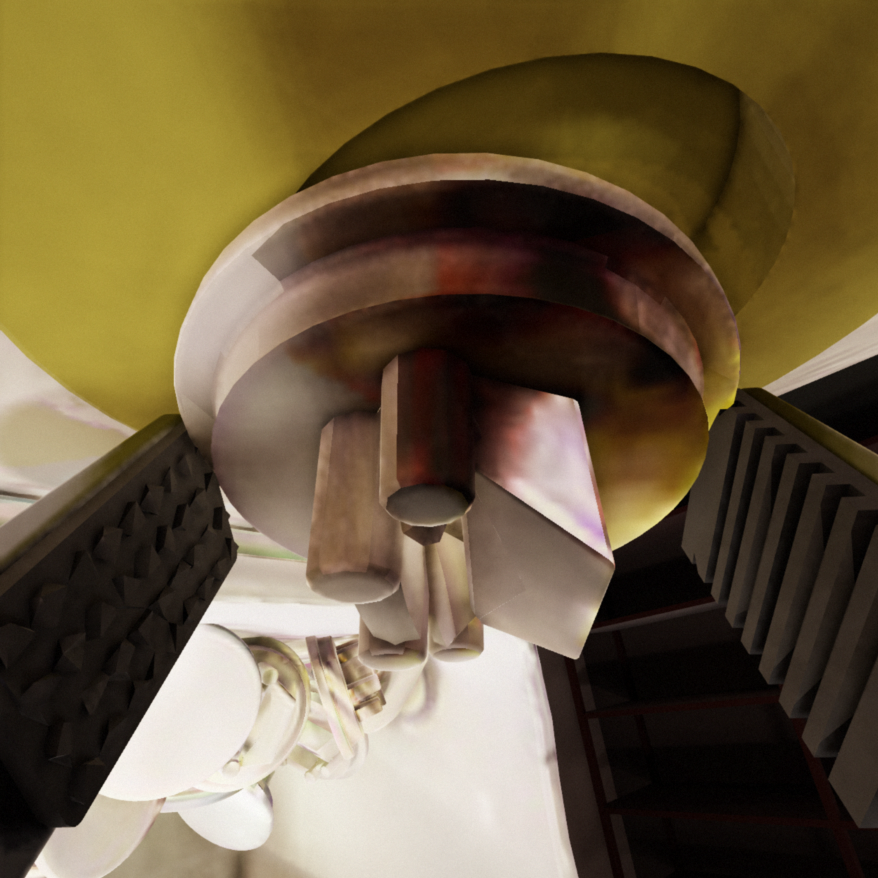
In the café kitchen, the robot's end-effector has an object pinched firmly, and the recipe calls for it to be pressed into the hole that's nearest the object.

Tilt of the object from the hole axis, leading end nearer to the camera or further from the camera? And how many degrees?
Further, 15°

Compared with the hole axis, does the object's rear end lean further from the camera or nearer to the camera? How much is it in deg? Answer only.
Nearer, 15°

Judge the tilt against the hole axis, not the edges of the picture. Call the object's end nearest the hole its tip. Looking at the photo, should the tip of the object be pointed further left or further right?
It should be pointed further left.

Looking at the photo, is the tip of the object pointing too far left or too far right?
It's pointing too far right.

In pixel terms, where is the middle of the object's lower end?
(456, 414)

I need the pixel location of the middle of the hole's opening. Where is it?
(517, 323)

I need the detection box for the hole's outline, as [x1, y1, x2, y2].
[253, 56, 795, 436]

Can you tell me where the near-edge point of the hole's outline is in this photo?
(490, 69)

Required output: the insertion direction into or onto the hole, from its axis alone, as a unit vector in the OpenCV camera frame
[-0.15, -0.90, 0.41]

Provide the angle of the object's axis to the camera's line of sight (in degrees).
49°

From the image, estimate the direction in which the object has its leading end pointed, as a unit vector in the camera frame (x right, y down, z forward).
[-0.02, -0.79, 0.61]

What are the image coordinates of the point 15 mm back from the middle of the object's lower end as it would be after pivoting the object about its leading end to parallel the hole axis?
(476, 522)

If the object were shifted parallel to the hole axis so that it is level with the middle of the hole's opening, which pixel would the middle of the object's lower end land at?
(442, 335)
